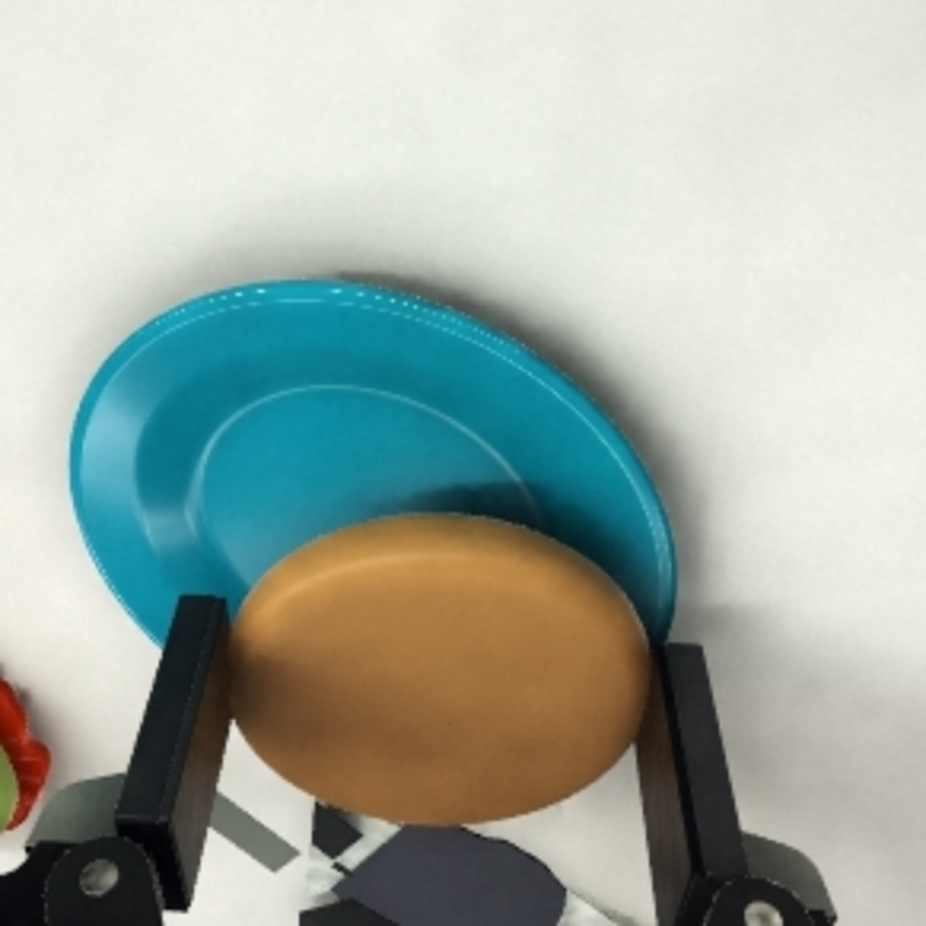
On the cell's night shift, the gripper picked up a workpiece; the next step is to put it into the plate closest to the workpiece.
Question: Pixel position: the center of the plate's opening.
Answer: x=355, y=562
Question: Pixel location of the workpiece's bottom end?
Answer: x=438, y=658
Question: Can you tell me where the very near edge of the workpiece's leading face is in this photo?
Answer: x=495, y=512
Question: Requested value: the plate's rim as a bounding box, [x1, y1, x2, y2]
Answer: [92, 318, 640, 746]
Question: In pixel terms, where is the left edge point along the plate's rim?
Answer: x=91, y=466
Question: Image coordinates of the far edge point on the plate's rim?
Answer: x=305, y=723
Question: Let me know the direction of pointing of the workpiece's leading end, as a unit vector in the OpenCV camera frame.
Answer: [0.02, -0.59, 0.81]
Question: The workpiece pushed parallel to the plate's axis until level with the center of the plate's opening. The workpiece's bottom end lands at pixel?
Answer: x=447, y=626
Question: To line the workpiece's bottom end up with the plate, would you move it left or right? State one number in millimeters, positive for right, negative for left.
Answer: -17.7
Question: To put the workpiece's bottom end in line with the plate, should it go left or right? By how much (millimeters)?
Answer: Left, 17.7 mm
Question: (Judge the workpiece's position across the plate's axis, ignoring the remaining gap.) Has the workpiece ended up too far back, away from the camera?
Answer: Yes
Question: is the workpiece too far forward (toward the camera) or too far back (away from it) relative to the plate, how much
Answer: too far back, 6.8 mm
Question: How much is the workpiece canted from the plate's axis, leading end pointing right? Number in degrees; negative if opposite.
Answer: -11
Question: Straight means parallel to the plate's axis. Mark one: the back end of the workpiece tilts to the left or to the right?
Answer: right
